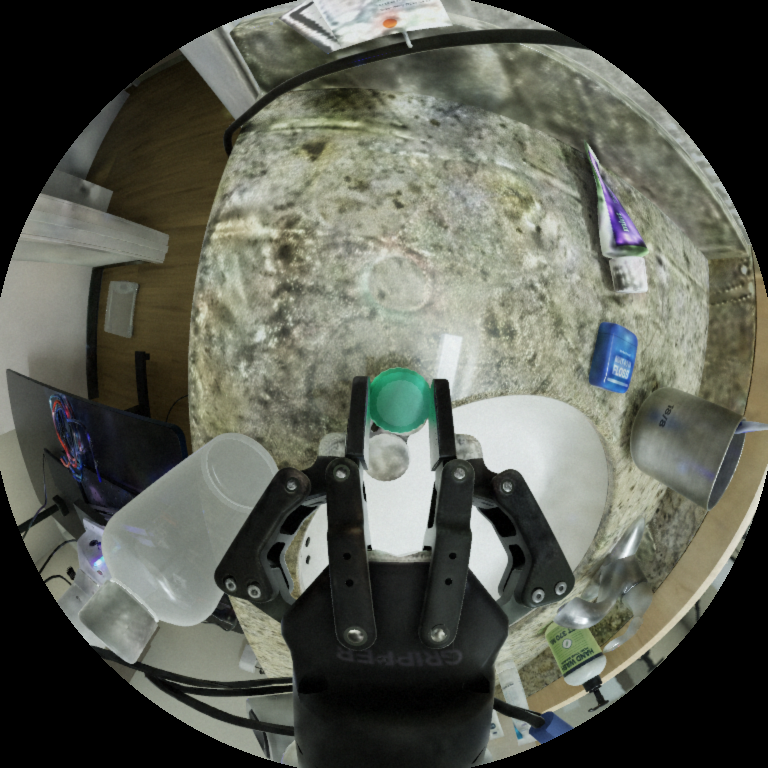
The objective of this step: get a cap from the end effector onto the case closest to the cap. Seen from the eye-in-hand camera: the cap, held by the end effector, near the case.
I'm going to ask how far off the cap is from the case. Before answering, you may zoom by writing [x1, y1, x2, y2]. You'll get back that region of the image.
[280, 280, 460, 460]
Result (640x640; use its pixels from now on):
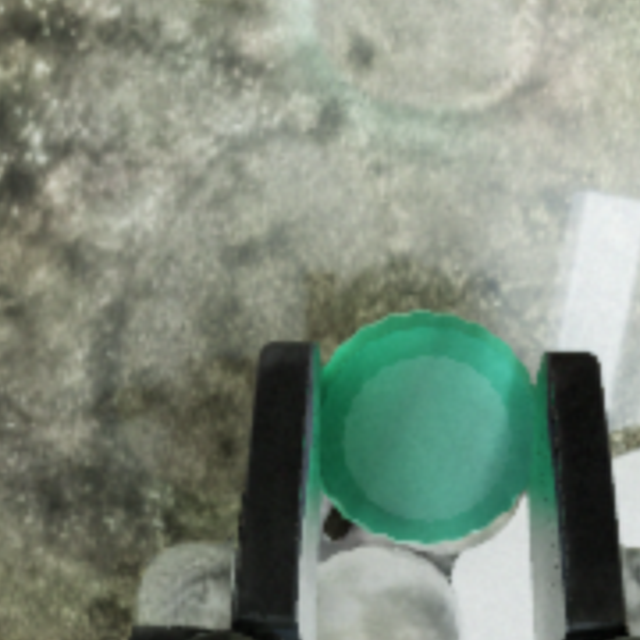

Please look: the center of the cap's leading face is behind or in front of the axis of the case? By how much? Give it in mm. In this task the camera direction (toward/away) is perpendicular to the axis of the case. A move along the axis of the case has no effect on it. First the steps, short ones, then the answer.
Leading end at [423, 424], case at [446, 479]
Gap along the axis ≈ 22.8 mm
Pushed straight on, it lands at [414, 388]
Its miss has a component of 96.2 px toward the viewer
Scale that way ≈ 5.88 px/mm
Offset = 96.2 / 5.88 = 16.4 mm
So: 16.4 mm in front

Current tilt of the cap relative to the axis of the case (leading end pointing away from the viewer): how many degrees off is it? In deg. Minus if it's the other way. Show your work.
If it were straight, the cap would be seen about 15° from end-on
It's seen about 12° from end-on
Its rear end leans 15 - 12 = 3° toward the viewer, so its leading end points away from the viewer
So: 3
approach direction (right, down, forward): [-0.01, -0.20, 0.98]
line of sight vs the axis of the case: 19 deg
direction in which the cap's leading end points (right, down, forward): [0.00, -0.14, 0.99]
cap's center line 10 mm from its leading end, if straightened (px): [427, 443]
